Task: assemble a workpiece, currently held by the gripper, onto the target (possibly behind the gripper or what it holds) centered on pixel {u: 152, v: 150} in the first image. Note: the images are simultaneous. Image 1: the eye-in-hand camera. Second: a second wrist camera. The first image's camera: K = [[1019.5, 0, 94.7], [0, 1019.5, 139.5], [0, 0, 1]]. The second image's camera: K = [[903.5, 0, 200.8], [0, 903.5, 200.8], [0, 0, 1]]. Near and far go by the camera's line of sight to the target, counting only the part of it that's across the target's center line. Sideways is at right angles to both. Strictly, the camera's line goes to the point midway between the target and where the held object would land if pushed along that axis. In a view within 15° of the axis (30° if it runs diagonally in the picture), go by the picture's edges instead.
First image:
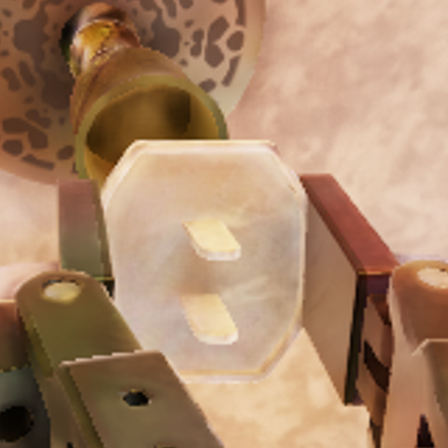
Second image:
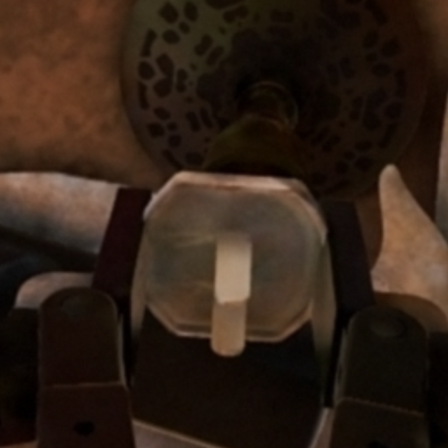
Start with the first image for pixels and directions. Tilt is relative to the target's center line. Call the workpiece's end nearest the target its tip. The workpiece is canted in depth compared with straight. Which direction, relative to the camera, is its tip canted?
Away from the camera

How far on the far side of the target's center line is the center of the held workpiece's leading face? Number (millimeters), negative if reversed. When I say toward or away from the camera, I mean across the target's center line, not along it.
6.6

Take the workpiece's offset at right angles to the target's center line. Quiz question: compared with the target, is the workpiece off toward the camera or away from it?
Away from it
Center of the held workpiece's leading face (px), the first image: (198, 259)
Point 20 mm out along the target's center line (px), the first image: (175, 195)
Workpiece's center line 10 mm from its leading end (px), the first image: (210, 278)
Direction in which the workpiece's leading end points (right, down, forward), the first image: [-0.07, -0.17, 0.98]
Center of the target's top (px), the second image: (251, 211)
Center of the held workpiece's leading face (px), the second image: (232, 255)
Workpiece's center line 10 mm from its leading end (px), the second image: (231, 293)
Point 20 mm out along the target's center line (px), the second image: (244, 256)
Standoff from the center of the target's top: 31.1 mm
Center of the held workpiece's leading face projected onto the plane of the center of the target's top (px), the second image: (245, 184)
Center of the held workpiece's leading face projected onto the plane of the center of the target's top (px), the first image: (160, 181)
